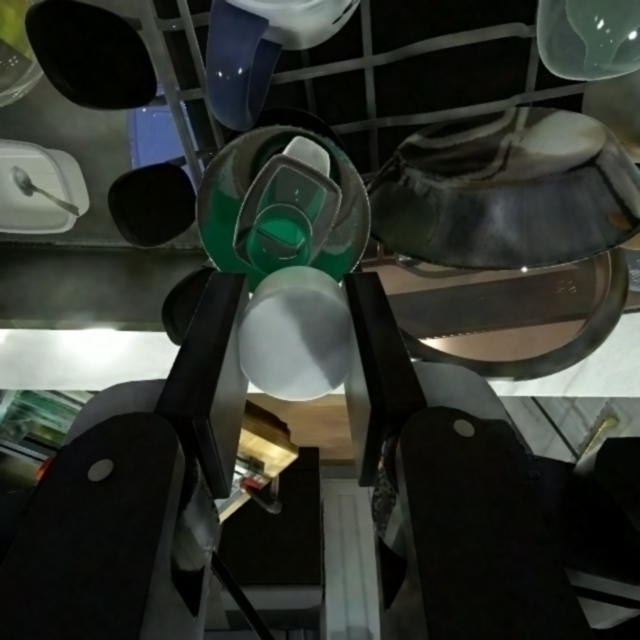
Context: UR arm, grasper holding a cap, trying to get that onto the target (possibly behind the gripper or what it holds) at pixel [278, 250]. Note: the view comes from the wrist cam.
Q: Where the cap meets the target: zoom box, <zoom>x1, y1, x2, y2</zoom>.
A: <zoom>180, 150, 460, 430</zoom>
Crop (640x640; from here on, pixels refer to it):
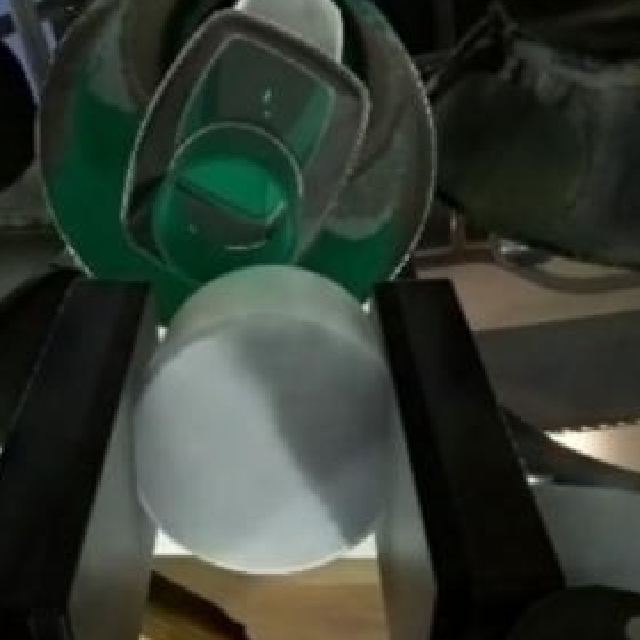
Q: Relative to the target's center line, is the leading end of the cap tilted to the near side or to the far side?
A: far side
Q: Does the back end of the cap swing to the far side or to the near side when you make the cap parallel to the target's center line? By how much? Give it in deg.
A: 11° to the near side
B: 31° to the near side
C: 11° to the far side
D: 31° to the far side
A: C
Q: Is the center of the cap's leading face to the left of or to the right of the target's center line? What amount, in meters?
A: 0.008 m right
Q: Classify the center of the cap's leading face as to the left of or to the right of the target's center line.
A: right
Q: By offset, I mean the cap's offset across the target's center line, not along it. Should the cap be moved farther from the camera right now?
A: No
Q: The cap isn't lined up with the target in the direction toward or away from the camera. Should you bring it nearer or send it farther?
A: Nearer
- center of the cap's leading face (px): (273, 378)
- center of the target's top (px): (225, 228)
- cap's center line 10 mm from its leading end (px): (270, 416)
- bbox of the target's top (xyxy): [151, 156, 298, 294]
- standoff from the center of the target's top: 0.036 m
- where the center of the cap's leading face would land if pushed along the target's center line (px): (281, 246)
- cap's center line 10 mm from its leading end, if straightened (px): (269, 435)
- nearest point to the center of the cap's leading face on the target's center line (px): (194, 356)
